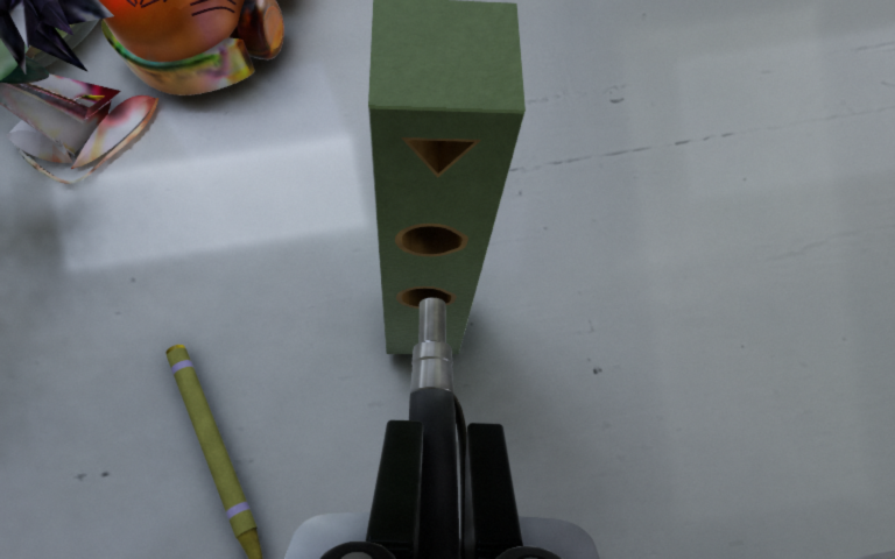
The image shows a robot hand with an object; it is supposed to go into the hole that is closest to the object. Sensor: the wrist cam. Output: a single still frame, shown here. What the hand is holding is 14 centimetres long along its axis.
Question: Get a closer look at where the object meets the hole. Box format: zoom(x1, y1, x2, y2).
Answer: zoom(190, 60, 580, 450)
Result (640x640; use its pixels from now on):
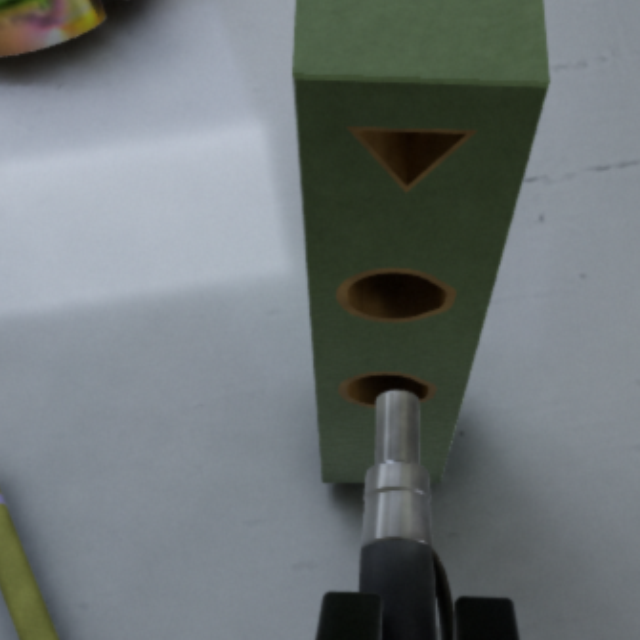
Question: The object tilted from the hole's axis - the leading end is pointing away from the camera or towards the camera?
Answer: away
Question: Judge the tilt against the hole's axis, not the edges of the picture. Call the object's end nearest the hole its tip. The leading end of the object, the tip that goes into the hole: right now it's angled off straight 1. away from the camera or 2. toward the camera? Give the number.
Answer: 1
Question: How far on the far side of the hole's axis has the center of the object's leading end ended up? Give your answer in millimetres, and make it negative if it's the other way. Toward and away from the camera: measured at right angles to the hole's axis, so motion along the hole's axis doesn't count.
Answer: -10.8
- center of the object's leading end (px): [397, 398]
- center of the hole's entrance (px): [396, 296]
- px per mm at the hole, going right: 6.2
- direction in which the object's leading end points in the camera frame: [-0.01, -0.89, 0.46]
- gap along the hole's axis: 21.9 mm
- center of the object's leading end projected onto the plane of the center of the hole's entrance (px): [397, 263]
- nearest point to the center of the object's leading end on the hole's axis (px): [397, 425]
